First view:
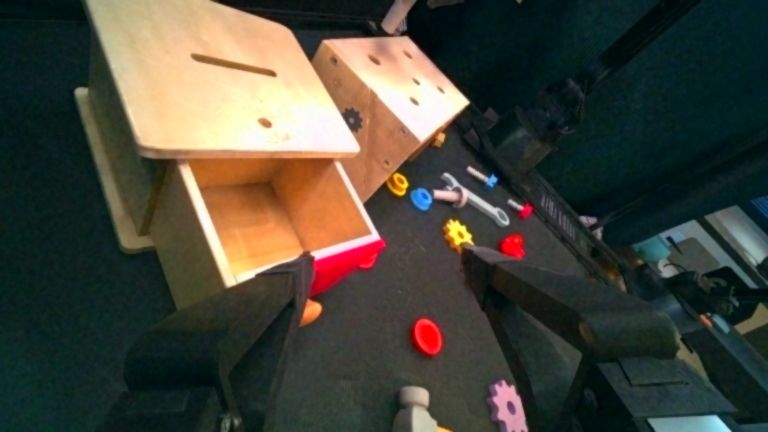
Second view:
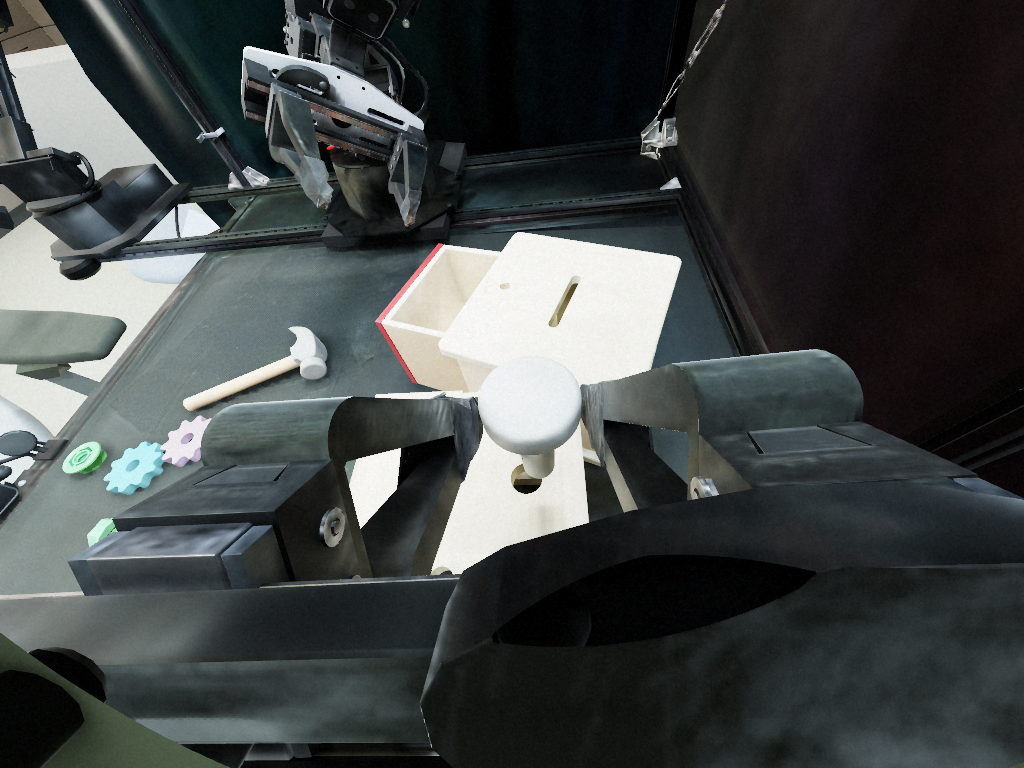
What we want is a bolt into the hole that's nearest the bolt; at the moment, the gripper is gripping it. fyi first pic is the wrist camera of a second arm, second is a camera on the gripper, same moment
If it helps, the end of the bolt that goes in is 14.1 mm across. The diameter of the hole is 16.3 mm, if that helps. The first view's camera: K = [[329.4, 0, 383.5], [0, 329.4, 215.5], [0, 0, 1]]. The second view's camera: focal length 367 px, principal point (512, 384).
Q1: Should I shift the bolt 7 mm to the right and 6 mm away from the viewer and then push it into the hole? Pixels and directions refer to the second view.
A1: No. That move goes the wrong way. Move the bolt 7 mm to the left and 6 mm away from the viewer. Then push it straight in.
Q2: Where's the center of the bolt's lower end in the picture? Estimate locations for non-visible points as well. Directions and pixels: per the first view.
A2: (386, 29)
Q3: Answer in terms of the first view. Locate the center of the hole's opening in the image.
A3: (374, 59)
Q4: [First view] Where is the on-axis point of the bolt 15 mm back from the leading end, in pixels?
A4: (395, 15)
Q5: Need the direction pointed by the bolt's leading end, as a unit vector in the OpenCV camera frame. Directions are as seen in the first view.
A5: [-0.58, 0.53, 0.62]
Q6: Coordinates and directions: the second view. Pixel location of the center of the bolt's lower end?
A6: (539, 464)
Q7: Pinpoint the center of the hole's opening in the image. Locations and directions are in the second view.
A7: (526, 478)
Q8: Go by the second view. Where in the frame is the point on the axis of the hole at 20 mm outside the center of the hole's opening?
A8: (522, 462)
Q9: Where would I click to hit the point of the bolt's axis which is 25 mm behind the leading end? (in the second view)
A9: (535, 438)
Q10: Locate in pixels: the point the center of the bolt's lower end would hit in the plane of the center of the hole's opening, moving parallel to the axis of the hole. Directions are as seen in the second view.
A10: (542, 485)
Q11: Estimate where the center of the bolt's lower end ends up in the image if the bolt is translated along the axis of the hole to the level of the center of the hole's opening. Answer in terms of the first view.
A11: (370, 53)
